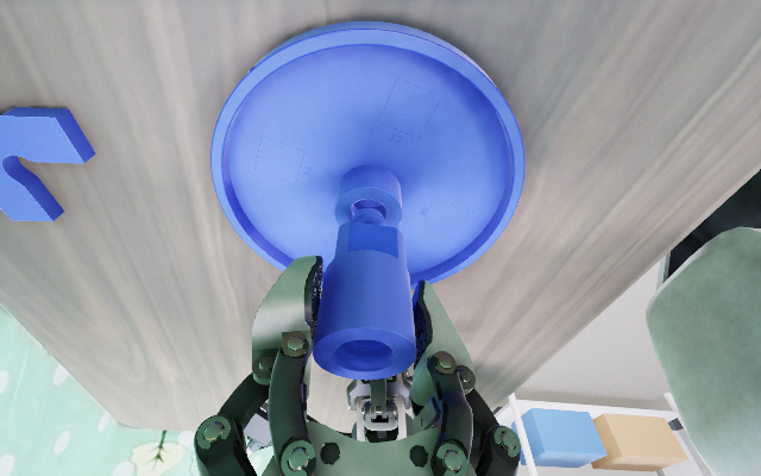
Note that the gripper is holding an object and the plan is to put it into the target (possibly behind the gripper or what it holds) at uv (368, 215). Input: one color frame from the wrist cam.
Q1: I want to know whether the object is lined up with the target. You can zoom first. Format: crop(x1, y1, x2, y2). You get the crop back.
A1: crop(280, 200, 460, 380)
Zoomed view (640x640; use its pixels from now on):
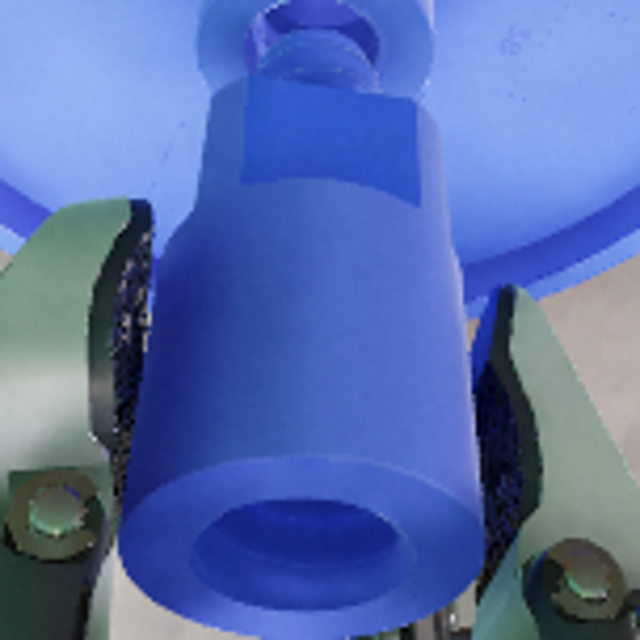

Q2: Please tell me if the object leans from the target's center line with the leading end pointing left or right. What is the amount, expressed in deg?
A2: 0°

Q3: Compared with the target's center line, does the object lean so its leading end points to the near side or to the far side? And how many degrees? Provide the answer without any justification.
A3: Far side, 1°

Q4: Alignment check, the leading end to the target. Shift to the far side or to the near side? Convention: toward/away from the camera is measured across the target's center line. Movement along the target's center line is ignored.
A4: Far side

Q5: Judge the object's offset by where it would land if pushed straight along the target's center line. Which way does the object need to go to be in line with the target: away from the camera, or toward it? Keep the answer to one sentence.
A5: It needs to go away from the camera.

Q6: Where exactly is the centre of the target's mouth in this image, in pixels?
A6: x=314, y=56

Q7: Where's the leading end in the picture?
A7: x=316, y=64

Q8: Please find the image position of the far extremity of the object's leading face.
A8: x=315, y=103

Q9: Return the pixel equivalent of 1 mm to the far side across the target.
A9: 4.3

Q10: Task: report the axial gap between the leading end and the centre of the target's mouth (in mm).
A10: 9 mm

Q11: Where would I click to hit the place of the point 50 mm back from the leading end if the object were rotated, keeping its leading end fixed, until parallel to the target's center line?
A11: x=308, y=290
